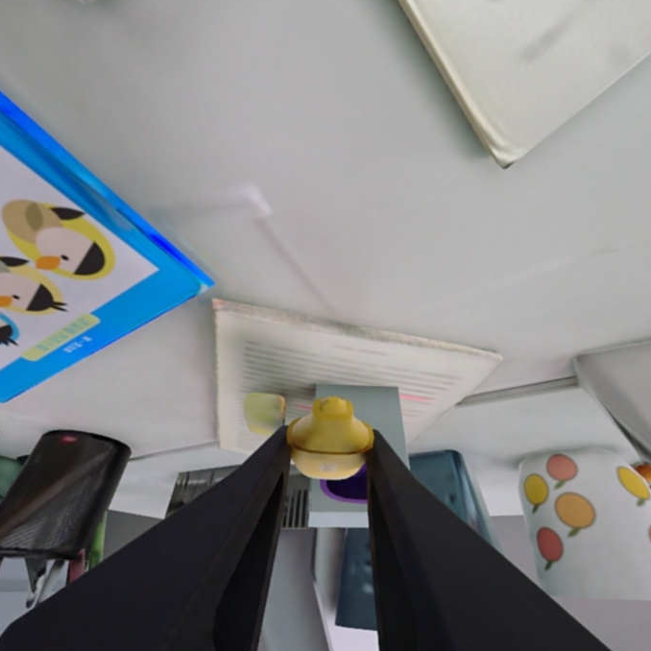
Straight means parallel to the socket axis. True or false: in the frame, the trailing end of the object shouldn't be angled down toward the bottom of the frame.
True
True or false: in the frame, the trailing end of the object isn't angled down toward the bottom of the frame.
False
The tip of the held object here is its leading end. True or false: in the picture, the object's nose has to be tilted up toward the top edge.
False
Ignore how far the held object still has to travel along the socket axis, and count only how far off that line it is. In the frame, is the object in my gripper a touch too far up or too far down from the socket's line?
up
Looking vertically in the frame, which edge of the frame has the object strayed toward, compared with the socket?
The top edge
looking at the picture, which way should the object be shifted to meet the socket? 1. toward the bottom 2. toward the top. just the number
1
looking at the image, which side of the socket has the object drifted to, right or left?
left
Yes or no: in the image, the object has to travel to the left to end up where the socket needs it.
No
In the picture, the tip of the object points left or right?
right
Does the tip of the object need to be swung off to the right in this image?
No.
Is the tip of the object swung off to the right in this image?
Yes.
